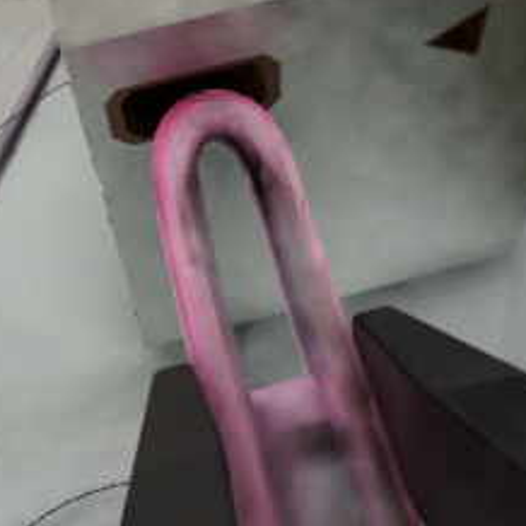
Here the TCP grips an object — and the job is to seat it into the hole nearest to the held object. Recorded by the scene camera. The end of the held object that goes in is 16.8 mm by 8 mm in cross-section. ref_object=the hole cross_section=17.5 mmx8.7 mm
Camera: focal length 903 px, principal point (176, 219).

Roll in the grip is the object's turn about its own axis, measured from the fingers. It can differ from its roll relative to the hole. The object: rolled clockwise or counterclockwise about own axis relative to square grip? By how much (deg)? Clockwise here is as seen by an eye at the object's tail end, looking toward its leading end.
counterclockwise, 1°
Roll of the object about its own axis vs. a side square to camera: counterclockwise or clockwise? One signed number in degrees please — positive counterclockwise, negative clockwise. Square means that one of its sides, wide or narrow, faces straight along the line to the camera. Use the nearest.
-8
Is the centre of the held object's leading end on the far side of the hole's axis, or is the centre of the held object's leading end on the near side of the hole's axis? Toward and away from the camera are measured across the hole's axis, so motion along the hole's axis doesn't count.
near side
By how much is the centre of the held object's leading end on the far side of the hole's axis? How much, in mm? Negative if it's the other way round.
-1.7
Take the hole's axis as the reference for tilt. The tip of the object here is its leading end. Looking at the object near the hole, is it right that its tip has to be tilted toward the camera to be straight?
No
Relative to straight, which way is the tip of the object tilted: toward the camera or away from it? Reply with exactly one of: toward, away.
toward
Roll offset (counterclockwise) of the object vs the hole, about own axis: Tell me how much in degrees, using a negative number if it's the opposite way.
-1
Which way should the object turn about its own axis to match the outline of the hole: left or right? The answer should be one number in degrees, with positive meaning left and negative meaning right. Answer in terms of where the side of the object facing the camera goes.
1
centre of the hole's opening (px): (195, 101)
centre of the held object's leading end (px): (199, 98)
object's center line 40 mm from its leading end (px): (298, 440)
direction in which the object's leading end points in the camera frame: [-0.25, -0.94, 0.25]
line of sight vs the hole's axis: 50°
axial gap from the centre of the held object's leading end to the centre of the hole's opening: 1.3 mm
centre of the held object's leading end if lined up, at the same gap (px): (197, 109)
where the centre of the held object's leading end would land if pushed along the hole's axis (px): (197, 90)
